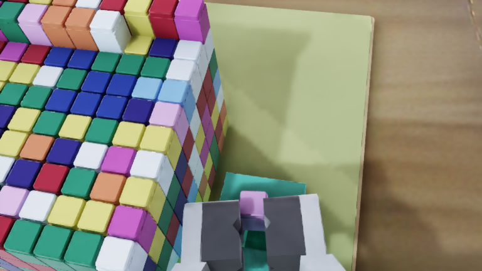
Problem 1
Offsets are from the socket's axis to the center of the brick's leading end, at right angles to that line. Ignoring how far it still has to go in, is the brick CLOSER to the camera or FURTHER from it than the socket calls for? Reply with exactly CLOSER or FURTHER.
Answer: FURTHER
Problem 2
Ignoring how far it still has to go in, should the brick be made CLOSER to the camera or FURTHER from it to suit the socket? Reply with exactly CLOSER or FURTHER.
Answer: CLOSER
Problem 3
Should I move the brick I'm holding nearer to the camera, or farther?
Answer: I should move it nearer.
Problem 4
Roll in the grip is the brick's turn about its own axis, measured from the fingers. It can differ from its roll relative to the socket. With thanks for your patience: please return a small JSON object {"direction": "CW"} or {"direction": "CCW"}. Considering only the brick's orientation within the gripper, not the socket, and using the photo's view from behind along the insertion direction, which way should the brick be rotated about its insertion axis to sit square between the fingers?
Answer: {"direction": "CCW"}
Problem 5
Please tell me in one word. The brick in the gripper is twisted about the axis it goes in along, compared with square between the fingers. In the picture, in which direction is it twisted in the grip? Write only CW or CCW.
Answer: CW
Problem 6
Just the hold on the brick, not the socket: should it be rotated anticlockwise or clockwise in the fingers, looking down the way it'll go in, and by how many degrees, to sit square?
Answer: Anticlockwise, 7.0°
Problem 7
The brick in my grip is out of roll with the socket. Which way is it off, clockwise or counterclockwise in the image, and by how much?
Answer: Counterclockwise, by 6.6°.
